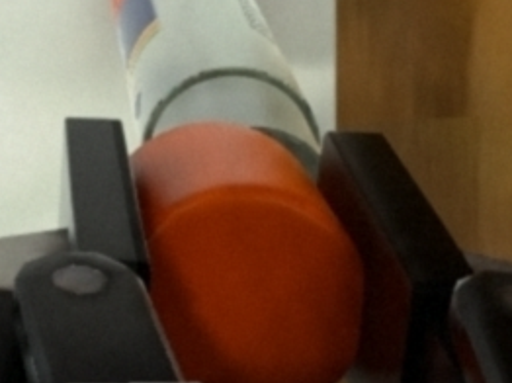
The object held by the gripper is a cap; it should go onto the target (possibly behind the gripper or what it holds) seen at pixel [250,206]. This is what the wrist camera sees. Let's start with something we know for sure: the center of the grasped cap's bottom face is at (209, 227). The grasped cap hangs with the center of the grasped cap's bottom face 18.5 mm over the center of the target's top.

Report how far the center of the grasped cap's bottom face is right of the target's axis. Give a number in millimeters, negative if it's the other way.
-6
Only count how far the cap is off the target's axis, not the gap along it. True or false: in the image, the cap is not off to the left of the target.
False
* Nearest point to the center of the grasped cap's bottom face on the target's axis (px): (272, 272)
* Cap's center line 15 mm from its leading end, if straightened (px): (226, 288)
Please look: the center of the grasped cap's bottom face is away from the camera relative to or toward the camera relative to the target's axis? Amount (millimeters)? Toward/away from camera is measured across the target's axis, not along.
8 mm toward
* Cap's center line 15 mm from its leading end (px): (228, 273)
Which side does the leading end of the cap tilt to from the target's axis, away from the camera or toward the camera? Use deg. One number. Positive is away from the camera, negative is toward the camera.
6
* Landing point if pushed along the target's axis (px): (192, 165)
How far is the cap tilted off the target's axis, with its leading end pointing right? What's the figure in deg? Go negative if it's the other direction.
-3
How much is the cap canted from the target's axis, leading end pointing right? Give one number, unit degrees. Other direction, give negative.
-3
